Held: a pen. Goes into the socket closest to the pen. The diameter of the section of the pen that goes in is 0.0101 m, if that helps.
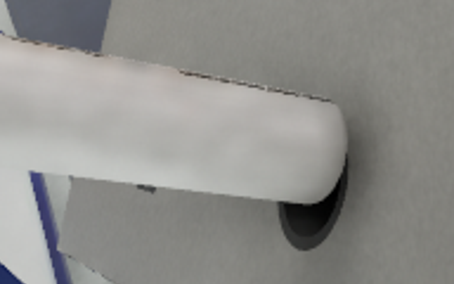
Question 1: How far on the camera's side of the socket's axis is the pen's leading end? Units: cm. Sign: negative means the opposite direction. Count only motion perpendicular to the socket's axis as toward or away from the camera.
0.44
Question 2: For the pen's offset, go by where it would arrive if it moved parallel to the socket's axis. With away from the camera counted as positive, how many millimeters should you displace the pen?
4.4 mm
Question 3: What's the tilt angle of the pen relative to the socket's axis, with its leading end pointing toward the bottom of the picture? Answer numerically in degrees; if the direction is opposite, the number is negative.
-1
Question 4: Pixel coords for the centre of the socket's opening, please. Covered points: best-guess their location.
[311, 182]
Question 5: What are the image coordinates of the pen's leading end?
[322, 151]
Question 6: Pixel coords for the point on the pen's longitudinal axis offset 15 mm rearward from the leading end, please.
[174, 128]
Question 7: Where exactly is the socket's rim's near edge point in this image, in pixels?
[339, 188]
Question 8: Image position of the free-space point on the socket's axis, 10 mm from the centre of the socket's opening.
[220, 168]
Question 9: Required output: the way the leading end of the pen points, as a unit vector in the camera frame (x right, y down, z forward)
[0.80, 0.21, 0.56]
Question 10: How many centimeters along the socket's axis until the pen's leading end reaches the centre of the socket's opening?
0.20 cm
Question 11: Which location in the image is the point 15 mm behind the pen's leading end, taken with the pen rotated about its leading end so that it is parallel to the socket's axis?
[175, 125]
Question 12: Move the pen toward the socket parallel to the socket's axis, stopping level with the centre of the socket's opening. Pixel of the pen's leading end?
[339, 154]
